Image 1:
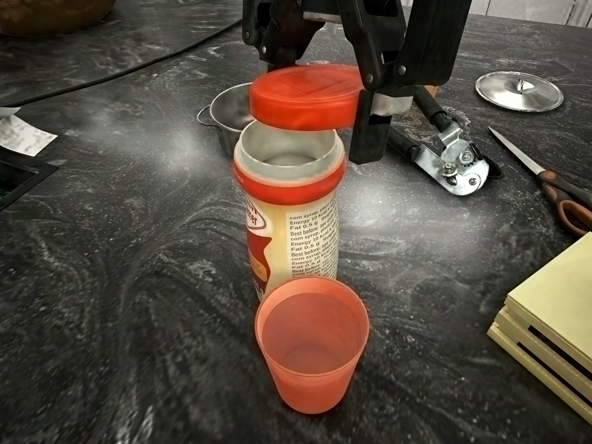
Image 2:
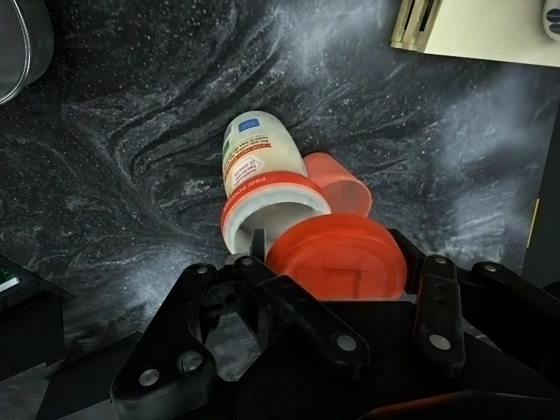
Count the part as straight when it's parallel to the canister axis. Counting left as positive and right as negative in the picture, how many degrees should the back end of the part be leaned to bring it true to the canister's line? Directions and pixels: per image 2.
-7°
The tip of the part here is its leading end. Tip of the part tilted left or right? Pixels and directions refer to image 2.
Right
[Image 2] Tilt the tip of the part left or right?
Left
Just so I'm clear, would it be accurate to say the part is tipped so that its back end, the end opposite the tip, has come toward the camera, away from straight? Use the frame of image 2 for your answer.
Yes
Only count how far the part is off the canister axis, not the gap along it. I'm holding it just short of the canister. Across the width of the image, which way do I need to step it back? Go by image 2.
To the left.
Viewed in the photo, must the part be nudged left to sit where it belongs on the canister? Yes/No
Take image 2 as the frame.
Yes
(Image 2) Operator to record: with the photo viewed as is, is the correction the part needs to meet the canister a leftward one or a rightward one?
Leftward
